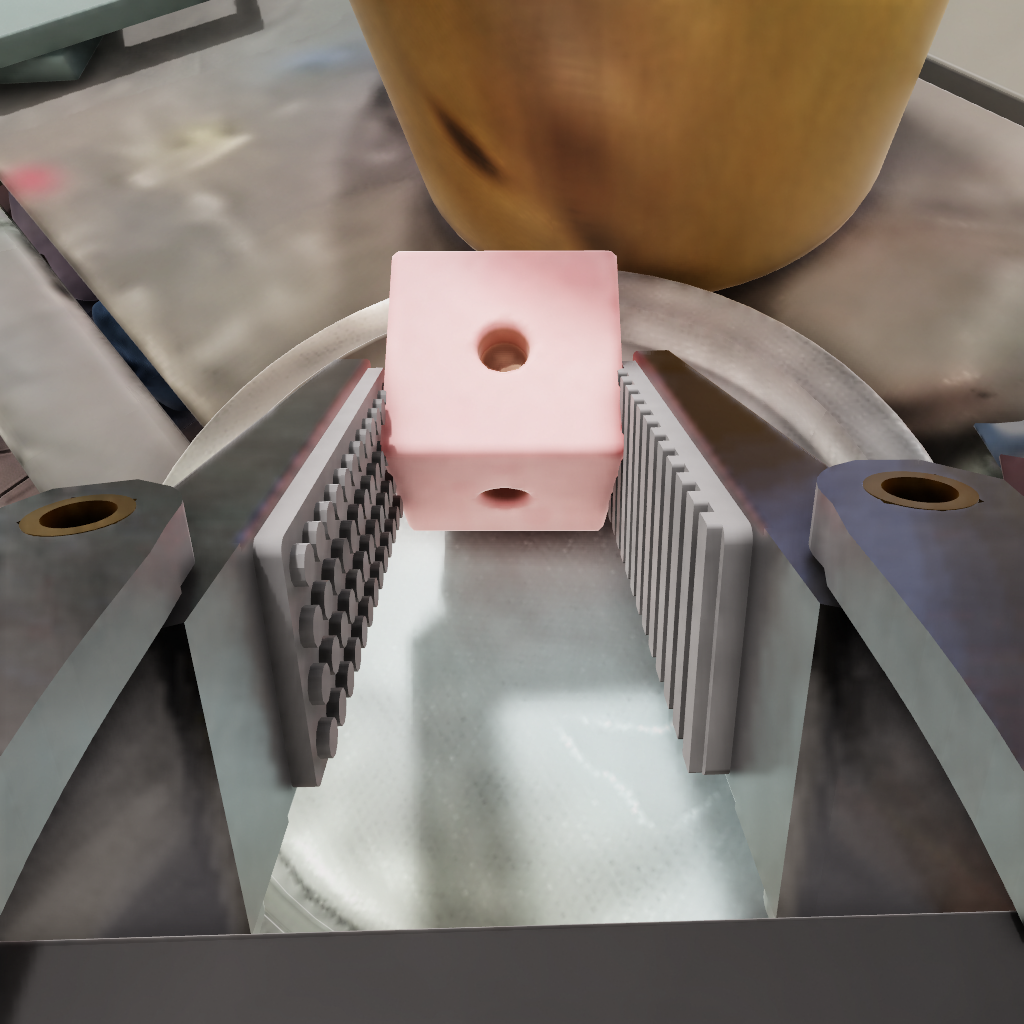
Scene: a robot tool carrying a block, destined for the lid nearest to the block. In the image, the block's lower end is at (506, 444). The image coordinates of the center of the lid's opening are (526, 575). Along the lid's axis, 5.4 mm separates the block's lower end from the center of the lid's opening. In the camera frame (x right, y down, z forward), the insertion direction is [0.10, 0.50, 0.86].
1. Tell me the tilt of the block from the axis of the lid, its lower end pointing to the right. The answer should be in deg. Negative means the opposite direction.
-4
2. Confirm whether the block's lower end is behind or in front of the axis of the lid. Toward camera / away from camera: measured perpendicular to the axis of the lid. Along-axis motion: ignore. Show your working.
Lower end at (506, 444), lid at (526, 575)
Gap along the axis ≈ 5.4 mm
Pushed straight in, it lands at (509, 463)
Its miss has a component of 112.9 px away from the viewer
Scale that way ≈ 5.48 px/mm
Offset = 112.9 / 5.48 = 20.6 mm
=> behind
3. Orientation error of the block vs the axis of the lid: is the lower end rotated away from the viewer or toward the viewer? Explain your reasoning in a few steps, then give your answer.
Lower end at (506, 444)
20 mm back along its center line: (504, 382)
If it were straight, that would be at (491, 361)
The difference has a component of 21.5 px toward the viewer
At about 5.68 px/mm, that's 21.5 / 5.68 = 3.8 mm
Its back end leans asin(3.8 / 20) = 11° that way, so its lower end points away from the viewer
=> away
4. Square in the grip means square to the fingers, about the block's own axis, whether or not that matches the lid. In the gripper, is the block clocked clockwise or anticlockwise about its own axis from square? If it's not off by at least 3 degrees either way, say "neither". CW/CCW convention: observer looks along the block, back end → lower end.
neither
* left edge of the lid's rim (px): (160, 643)
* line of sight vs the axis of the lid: 26 degrees
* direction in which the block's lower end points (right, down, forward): [0.01, 0.34, 0.94]
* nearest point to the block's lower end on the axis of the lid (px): (523, 559)
